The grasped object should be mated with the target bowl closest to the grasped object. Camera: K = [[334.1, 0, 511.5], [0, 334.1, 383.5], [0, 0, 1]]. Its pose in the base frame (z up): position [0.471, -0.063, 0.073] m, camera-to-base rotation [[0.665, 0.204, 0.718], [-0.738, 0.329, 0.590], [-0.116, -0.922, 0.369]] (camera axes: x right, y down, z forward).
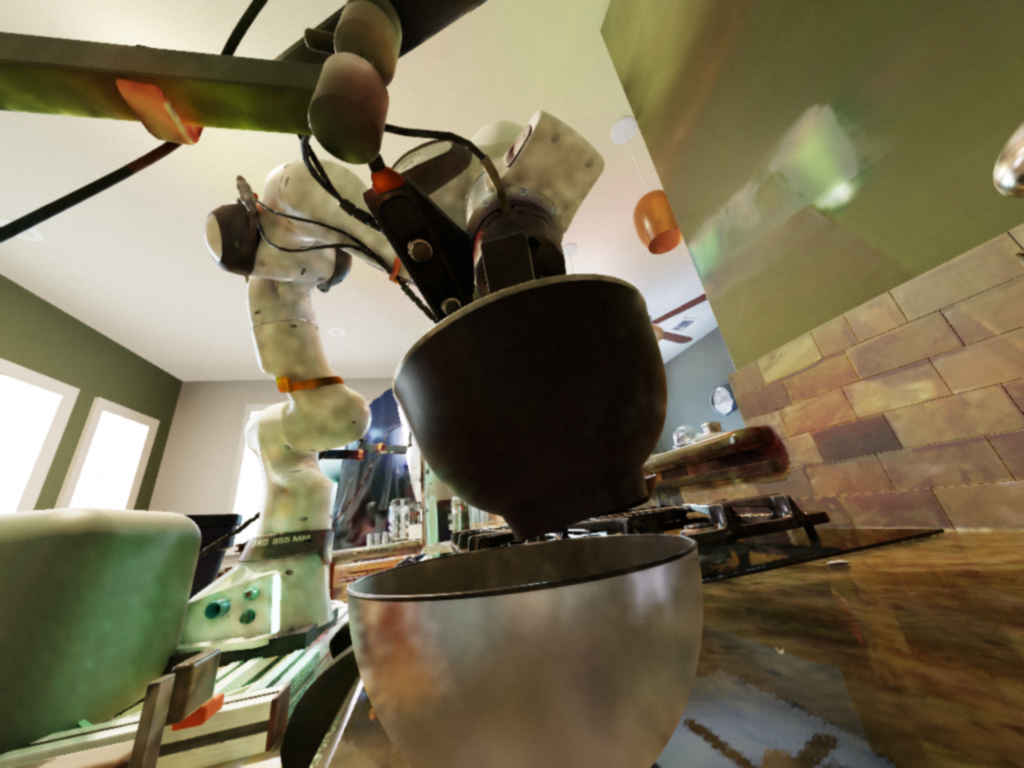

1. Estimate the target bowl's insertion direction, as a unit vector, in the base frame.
[0.00, 0.00, -1.00]
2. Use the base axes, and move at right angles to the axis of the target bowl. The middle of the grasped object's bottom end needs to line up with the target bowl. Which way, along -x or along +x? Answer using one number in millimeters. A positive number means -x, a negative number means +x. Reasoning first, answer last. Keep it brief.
Move right ≈ -24.4 mm, along [0.59, -0.81, 0.00]
Move to the far side ≈ 6.2 mm, along [0.81, 0.59, 0.00]
x: -24.4 × 0.59 + 6.2 × 0.81 = -9.4 mm
Answer: 9.4
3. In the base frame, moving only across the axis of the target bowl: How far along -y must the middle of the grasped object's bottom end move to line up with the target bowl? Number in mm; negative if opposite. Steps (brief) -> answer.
Move right ≈ -24.4 mm, along [0.59, -0.81, 0.00]
Move to the far side ≈ 6.2 mm, along [0.81, 0.59, 0.00]
y: -24.4 × -0.81 + 6.2 × 0.59 = 23.4 mm
Answer: -23.4
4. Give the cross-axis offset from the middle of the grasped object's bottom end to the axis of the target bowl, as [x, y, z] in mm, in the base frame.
[-9.4, 23.4, 0.0]
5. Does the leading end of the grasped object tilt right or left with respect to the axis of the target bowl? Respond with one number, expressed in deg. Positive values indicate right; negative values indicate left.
12
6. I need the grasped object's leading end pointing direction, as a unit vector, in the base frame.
[0.11, -0.17, -0.98]
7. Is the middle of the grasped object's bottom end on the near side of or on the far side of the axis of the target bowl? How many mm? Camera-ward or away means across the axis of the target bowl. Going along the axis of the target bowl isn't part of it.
Hard to tell from this view: somewhere between 12.0 mm to the near side and 0.0 mm. I'd look again from closer, or from another side.
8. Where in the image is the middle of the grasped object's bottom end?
(582, 518)
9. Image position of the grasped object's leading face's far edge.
(576, 517)
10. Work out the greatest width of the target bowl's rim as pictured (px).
344
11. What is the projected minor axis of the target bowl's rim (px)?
42
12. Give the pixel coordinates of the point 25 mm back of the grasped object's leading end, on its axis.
(557, 454)
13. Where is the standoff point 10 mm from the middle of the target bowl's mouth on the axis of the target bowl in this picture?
(519, 528)
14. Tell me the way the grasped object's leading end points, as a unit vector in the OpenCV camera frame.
[0.31, 0.87, -0.38]
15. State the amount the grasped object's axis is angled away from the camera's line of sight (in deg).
88
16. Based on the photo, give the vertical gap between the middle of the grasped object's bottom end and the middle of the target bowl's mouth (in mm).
10.9
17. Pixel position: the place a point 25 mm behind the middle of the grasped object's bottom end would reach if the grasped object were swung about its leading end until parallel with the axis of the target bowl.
(570, 451)
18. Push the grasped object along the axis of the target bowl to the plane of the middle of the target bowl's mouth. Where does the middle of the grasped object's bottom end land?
(587, 550)
